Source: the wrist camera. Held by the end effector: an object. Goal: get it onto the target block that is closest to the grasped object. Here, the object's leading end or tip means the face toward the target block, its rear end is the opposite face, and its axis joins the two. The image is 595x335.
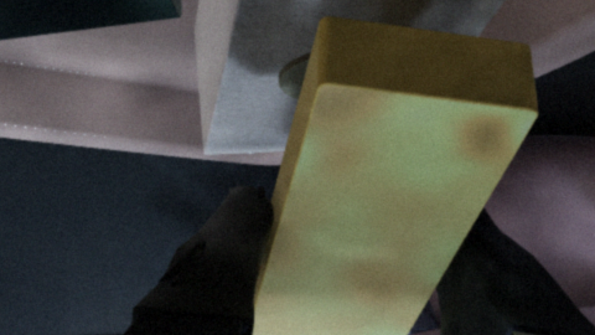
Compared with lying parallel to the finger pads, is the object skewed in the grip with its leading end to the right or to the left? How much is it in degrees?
left, 1 deg
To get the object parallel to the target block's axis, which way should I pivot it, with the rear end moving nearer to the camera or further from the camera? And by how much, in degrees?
further, 17 deg
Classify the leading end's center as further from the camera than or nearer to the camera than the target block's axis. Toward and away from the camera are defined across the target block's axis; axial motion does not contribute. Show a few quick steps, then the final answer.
Leading end at [359, 201], target block at [344, 80]
Gap along the axis ≈ 17.7 mm
Pushed straight on, it lands at [345, 85]
Its miss has a component of 5.1 px further from the camera
Scale that way ≈ 2.55 px/mm
Offset = 5.1 / 2.55 = 2.0 mm
Final answer: further
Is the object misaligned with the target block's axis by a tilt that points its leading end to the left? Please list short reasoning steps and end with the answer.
Leading end at [359, 201]
10 mm back along its center line: [359, 265]
If it were straight, that would be at [368, 271]
The difference has a component of 7.6 px to the left
At about 7.35 px/mm, that's 7.6 / 7.35 = 1.0 mm
Its rear end leans asin(1.0 / 10) = 6° that way, so its leading end points to the right
Final answer: no
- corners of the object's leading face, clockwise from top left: [321, 13], [533, 43], [383, 321], [241, 308]
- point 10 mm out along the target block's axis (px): [352, 145]
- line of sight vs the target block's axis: 68 deg
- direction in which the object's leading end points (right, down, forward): [0.00, -0.82, 0.57]
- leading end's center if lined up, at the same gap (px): [358, 198]
